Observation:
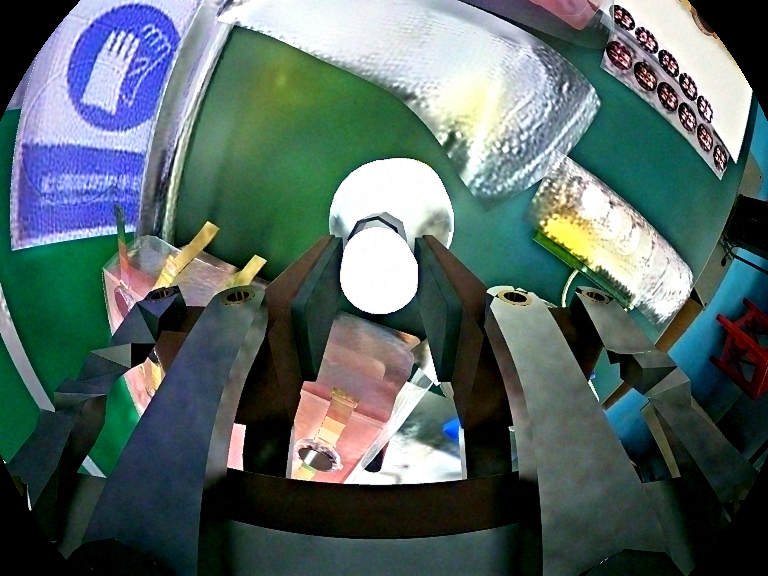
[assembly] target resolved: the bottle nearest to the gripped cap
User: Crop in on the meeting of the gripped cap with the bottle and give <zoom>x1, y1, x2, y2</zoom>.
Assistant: <zoom>300, 180, 450, 330</zoom>
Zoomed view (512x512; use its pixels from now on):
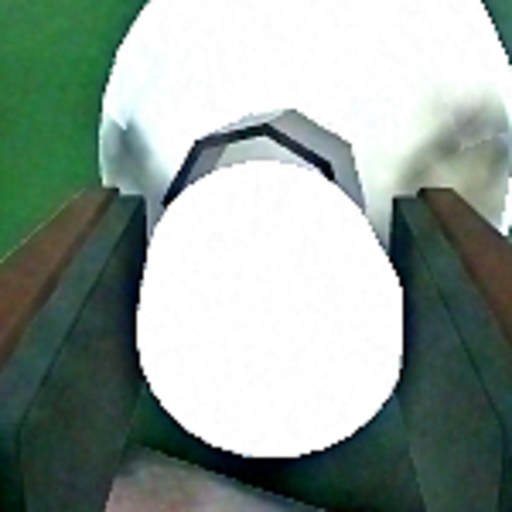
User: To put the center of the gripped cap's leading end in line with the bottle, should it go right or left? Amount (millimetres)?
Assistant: 2.5 mm left
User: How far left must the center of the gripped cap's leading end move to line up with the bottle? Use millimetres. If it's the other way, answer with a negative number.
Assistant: 2.5
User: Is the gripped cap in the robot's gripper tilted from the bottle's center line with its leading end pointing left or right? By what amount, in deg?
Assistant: 14° left
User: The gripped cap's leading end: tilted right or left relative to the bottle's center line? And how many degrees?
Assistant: 14° left
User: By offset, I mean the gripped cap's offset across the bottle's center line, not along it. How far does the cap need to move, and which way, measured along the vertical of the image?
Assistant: 6.1 mm toward the top
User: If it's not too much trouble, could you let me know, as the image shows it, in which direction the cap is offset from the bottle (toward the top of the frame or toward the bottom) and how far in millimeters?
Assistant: Toward the bottom of the frame, 6.1 mm
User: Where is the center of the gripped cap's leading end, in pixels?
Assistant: (263, 278)
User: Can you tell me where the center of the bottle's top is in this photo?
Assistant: (252, 218)
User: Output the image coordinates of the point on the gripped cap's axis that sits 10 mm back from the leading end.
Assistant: (263, 306)
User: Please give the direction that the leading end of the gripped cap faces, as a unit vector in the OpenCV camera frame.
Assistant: [-0.02, -0.39, 0.92]
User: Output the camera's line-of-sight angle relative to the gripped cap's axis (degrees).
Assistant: 17
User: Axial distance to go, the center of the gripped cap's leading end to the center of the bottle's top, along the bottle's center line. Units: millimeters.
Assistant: 4.6 mm
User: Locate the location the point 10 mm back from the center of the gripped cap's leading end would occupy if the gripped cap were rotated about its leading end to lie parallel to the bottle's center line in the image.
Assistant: (242, 304)
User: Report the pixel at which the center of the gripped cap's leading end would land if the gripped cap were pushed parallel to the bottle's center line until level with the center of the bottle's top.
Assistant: (272, 267)
